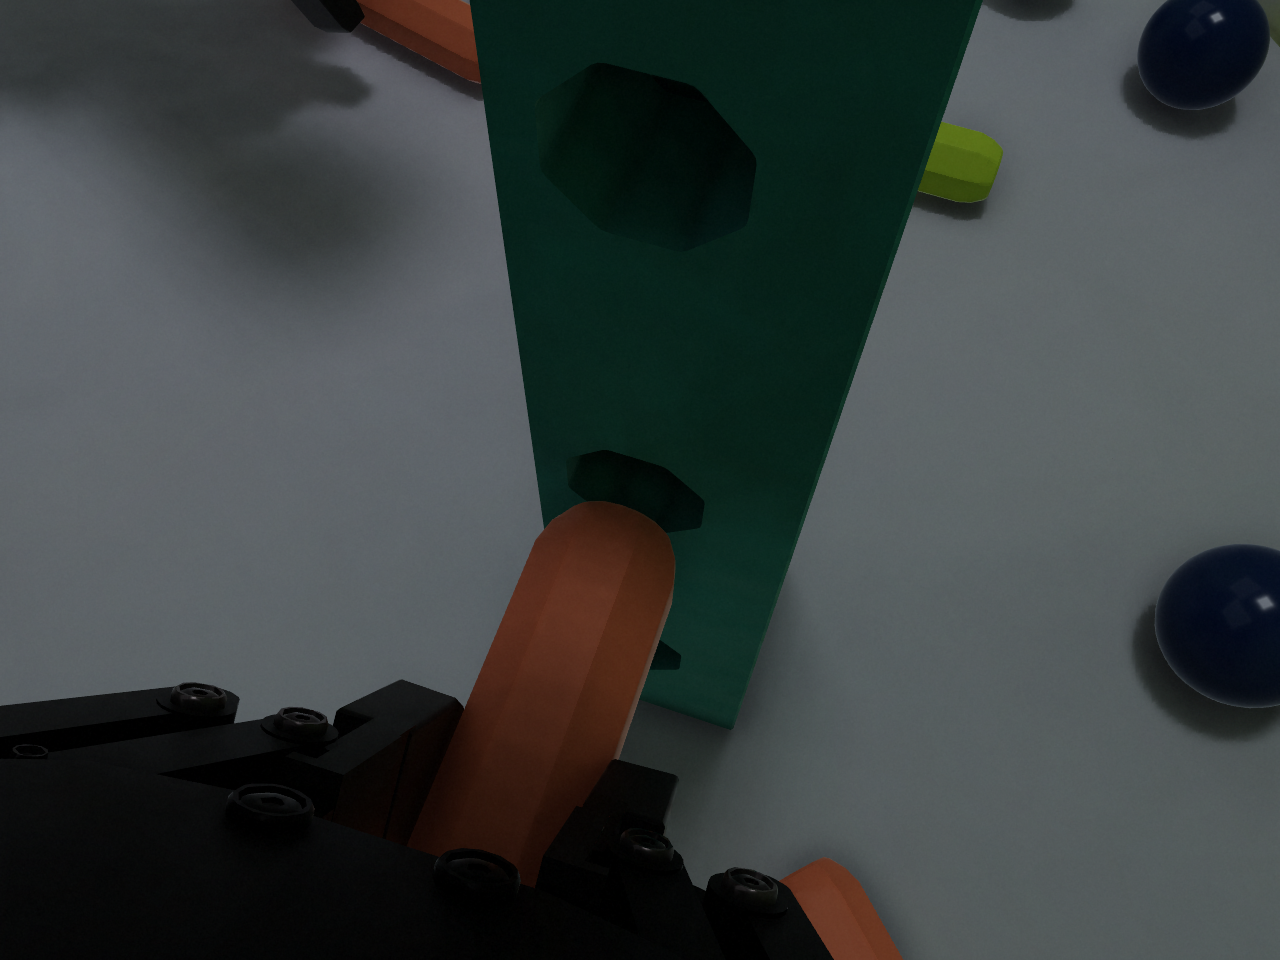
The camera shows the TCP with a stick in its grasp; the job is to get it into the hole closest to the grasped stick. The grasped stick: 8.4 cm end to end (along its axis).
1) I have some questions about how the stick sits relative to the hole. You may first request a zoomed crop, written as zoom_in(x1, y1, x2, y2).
zoom_in(220, 320, 860, 960)
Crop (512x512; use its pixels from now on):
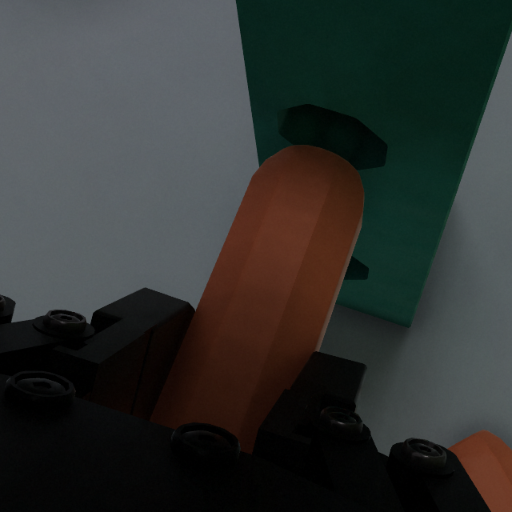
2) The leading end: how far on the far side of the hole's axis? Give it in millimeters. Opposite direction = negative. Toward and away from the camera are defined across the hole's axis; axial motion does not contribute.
-3
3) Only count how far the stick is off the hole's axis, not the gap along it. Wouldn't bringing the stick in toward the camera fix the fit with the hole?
No
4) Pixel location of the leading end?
[321, 165]
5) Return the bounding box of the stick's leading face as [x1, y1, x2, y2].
[278, 140, 364, 188]
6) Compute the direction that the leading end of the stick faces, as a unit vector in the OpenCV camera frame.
[0.32, -0.83, 0.45]
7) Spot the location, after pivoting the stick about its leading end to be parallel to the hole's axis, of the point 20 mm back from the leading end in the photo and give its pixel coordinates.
[279, 274]
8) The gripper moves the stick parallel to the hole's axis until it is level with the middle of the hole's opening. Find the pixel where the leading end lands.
[334, 132]
